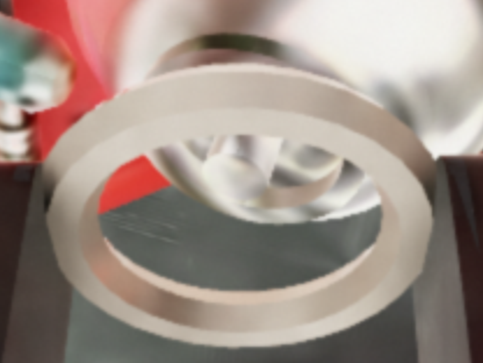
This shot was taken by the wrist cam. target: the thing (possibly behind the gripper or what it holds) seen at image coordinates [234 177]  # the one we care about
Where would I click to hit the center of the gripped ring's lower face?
(240, 204)
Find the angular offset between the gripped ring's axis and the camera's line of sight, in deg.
50°
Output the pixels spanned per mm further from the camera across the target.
5.3
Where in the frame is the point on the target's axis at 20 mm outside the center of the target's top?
(182, 313)
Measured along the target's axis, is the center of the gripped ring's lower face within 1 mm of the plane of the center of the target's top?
No
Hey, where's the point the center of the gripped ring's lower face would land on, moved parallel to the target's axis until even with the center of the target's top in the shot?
(268, 126)
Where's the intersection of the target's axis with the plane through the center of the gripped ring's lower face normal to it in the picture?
(206, 252)
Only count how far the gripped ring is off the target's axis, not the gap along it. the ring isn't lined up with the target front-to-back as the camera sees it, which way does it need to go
back, away from the camera
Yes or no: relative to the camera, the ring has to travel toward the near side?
No
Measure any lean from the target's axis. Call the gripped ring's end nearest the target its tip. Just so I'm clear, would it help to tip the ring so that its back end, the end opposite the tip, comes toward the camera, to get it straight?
No
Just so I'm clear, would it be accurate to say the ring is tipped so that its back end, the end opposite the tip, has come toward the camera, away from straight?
Yes
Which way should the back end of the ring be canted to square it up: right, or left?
It should be canted left.
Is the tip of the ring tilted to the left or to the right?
The tip is tilted to the left.
